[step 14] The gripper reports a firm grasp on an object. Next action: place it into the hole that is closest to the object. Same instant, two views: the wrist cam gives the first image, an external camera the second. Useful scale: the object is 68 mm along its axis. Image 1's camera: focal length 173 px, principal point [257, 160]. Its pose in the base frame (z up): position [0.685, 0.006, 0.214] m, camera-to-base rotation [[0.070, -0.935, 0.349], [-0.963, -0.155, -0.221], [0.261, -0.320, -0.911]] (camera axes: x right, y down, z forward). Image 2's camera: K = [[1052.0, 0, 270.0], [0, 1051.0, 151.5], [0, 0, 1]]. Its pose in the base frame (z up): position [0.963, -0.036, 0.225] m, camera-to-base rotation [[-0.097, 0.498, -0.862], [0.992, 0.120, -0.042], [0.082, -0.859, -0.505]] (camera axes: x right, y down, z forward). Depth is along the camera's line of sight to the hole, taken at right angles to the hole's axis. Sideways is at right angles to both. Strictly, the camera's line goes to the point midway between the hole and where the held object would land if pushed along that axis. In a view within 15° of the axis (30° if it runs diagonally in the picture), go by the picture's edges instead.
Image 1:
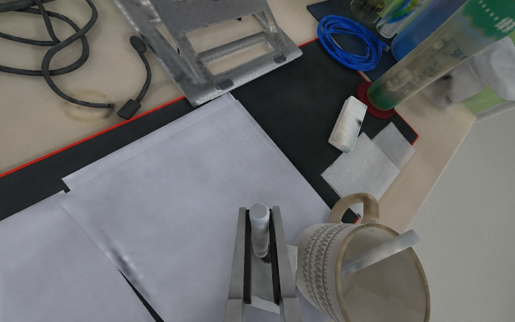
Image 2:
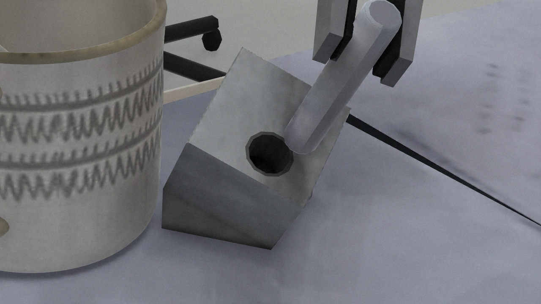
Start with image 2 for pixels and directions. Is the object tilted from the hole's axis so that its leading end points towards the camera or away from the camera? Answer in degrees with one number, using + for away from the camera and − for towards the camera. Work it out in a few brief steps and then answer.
If it were straight, the object would be seen about 34° from end-on
It's seen about 38° from end-on
Its rear end leans 38 - 34 = 4° away from the camera, so its leading end points towards the camera
Answer: -4
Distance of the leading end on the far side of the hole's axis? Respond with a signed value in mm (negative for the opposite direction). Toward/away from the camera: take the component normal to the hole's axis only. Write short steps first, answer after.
Image 2: leading end at [299, 140], hole at [269, 153]
Image 1: leading end at [260, 250], hole at [268, 253]
Let g be the gap along the axis, d the offset away from image 2's camera, and s the offset to the right in image 2
s ≈ 5.5 mm
In image 2 it looks 9.0 mm out along the axis: 0.53 g + 0.85 d - 0.01 s = 9.0
In image 1 it looks 1.5 mm out along the axis: 0.37 g - 0.91 d + 0.21 s = 1.5
Solving: g = 10.7 mm, d = 4.0 mm
Answer: 4.0
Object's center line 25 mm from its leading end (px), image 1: [260, 239]
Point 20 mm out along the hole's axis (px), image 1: [268, 243]
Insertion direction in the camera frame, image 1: [0.02, 0.76, 0.65]
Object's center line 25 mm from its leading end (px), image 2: [327, 98]
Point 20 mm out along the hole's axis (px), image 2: [288, 126]
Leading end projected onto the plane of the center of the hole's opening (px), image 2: [288, 155]
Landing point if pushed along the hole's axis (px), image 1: [260, 255]
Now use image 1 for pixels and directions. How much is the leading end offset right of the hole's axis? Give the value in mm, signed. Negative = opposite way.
-6.3
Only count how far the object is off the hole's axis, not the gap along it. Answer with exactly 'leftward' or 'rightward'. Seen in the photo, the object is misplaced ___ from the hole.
leftward
